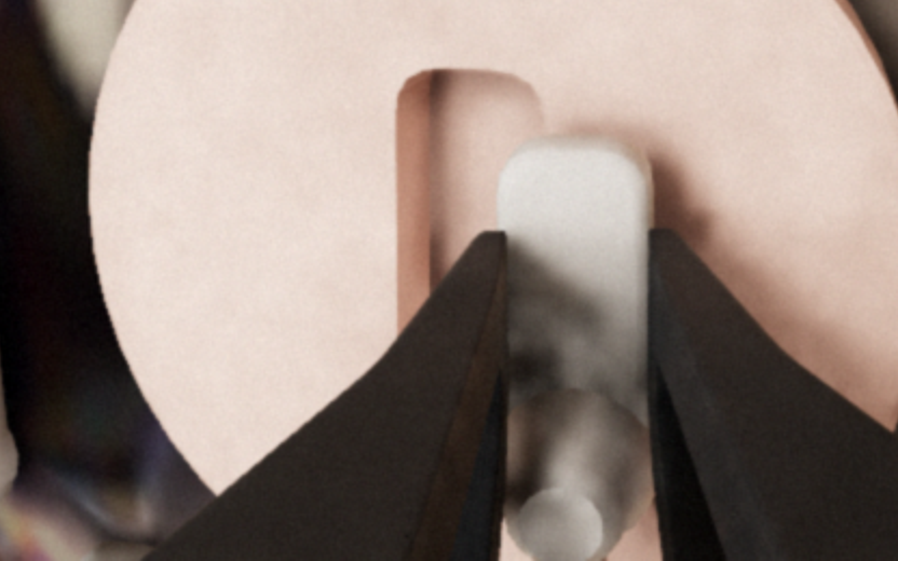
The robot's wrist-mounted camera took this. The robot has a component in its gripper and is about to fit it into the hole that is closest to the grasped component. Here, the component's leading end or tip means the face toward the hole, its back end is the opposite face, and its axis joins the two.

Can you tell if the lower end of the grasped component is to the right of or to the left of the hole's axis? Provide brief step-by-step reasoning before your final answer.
Leading end at [582, 320], hole at [473, 258]
Gap along the axis ≈ 5.8 mm
Pushed straight in, it lands at [593, 299]
Its miss has a component of 120.1 px to the right
Scale that way ≈ 7.75 px/mm
Offset = 120.1 / 7.75 = 15.5 mm
Answer: Right
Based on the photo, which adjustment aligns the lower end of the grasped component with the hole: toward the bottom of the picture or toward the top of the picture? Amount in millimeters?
Up, 4.0 mm
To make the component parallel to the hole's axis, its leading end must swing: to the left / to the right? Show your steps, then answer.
Leading end at [582, 320]
10 mm back along its center line: [570, 361]
If it were straight, that would be at [562, 360]
The difference has a component of 8.3 px to the right
At about 8.96 px/mm, that's 8.3 / 8.96 = 0.9 mm
Its back end leans asin(0.9 / 10) = 5° that way, so its leading end points to the left
Answer: Right
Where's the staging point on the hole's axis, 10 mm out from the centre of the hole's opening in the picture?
[445, 291]
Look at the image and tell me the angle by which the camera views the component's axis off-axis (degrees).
27 degrees
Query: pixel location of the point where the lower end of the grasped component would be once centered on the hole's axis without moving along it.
[457, 277]
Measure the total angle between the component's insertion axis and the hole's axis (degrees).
5 degrees
